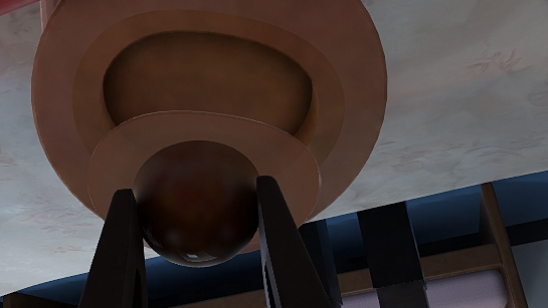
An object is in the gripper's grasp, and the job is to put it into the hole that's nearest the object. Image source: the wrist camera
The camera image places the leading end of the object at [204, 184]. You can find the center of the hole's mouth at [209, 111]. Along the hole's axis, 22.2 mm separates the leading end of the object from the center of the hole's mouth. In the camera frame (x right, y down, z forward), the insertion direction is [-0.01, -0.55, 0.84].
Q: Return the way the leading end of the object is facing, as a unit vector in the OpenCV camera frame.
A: [-0.02, -0.63, 0.78]

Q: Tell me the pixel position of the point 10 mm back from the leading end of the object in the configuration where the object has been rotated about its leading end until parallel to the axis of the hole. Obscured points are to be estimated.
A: [206, 211]

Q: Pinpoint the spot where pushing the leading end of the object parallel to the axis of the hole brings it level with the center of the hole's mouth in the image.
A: [202, 134]

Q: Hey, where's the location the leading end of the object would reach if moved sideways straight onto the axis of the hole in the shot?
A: [212, 159]

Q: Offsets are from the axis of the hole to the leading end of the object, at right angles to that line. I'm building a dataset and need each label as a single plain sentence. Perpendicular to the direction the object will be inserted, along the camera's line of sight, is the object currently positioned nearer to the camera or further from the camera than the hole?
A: It is positioned further from the camera.

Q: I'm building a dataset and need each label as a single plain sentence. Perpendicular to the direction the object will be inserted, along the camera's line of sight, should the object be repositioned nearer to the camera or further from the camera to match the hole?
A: It should be repositioned nearer to the camera.

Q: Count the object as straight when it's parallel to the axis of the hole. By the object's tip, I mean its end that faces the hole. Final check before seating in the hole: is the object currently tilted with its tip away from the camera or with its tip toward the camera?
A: It is tilted with its tip 6° toward the camera.

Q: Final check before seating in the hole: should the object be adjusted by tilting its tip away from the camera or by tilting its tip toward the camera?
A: It should be adjusted by tilting its tip 6° away from the camera.

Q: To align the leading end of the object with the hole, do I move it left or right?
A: Right

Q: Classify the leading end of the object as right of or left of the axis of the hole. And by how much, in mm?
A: Left, 2 mm

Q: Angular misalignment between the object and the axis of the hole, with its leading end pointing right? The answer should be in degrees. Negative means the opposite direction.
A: -1

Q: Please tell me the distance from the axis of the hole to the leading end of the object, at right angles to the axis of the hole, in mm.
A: 6 mm
